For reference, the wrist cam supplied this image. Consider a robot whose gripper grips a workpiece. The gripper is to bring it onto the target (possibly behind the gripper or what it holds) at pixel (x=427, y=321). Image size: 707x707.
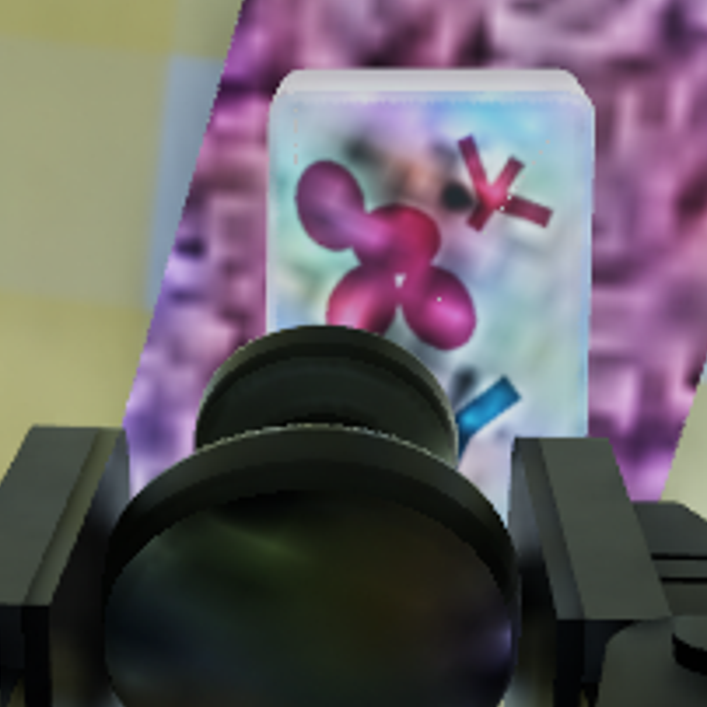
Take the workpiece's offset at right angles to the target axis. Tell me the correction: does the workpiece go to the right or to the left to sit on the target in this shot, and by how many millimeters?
To the right, 8.3 millimeters
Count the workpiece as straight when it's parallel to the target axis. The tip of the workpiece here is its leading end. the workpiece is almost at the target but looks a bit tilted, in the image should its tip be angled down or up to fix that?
its tip should be angled down.
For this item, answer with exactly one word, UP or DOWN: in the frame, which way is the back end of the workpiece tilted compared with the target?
DOWN
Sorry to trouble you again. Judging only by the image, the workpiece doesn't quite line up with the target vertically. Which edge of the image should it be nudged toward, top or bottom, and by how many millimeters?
Top, 2.1 mm
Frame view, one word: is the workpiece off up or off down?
down
